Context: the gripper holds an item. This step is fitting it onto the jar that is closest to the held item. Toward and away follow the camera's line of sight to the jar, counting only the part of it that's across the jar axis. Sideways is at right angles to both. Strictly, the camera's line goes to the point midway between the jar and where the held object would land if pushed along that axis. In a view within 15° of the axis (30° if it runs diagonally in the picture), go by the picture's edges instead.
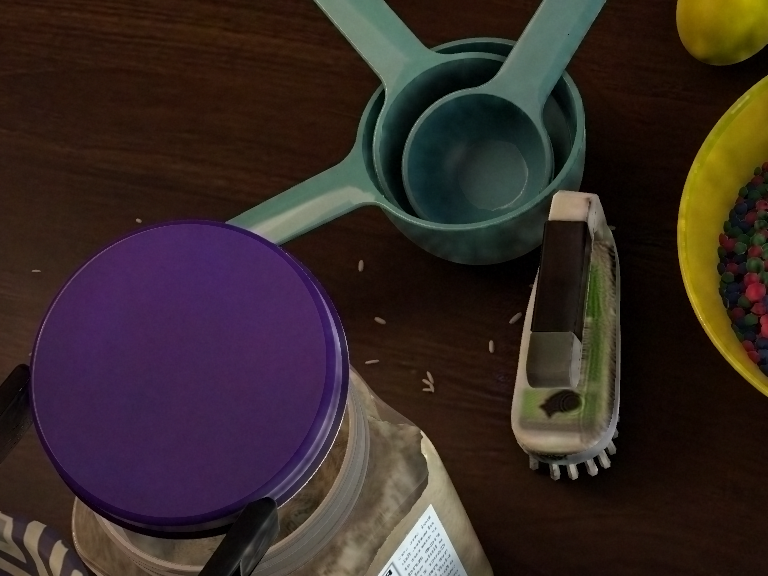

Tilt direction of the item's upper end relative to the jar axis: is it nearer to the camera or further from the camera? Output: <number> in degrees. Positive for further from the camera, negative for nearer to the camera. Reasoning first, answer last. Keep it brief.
If it were straight, the item would be seen about 33° from end-on
It's seen about 20° from end-on
Its upper end leans 33 - 20 = 13° nearer to the camera, so its leading end points further from the camera
So: -13

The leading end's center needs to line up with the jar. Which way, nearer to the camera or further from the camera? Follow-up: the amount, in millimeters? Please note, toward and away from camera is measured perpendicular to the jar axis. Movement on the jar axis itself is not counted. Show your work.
Leading end at (191, 379), jar at (218, 437)
Gap along the axis ≈ 32.1 mm
Pushed straight on, it lands at (223, 425)
Its miss has a component of 7.0 px further from the camera
Scale that way ≈ 2.77 px/mm
Offset = 7.0 / 2.77 = 2.5 mm
So: Nearer, 2.5 mm
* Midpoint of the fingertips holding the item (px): (168, 420)
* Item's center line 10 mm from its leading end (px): (182, 371)
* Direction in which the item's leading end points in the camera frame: [0.15, 0.29, 0.95]
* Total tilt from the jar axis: 14°
